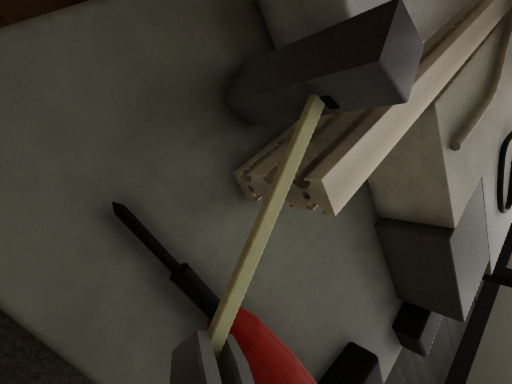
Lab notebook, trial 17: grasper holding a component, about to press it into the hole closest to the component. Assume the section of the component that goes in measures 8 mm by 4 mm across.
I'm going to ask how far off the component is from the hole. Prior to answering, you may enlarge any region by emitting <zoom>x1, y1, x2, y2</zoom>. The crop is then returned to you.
<zoom>270, 50, 380, 160</zoom>
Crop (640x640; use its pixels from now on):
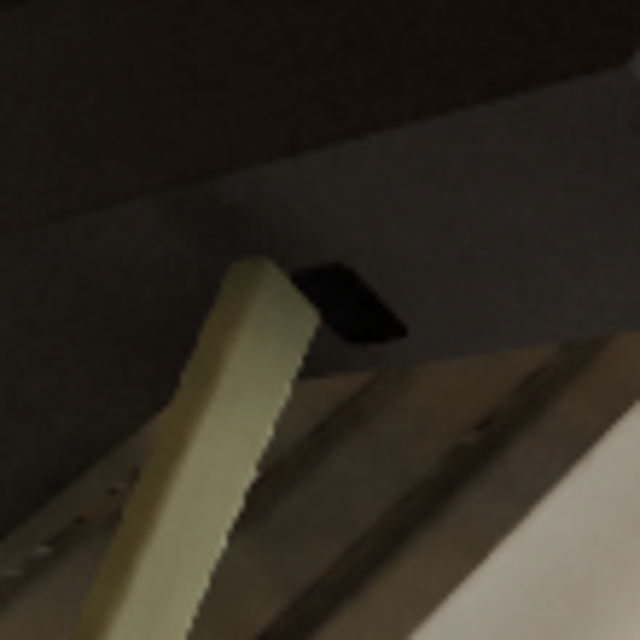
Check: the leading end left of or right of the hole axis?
Left
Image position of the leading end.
(278, 285)
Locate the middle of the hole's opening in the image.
(347, 305)
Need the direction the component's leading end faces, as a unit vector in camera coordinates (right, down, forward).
[0.40, -0.90, 0.16]
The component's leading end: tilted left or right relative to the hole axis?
Right
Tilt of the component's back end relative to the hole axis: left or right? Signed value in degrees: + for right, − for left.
-3
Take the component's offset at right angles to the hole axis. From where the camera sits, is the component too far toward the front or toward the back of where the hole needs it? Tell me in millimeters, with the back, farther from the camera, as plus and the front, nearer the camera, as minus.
-4.4 mm
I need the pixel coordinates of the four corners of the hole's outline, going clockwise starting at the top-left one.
(279, 274), (345, 260), (414, 337), (349, 347)
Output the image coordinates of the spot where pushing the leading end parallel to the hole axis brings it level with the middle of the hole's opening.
(289, 254)
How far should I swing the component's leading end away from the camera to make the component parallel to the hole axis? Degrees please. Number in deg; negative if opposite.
+1
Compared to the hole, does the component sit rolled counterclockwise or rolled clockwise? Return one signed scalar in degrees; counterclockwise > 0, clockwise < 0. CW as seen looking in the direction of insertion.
+1
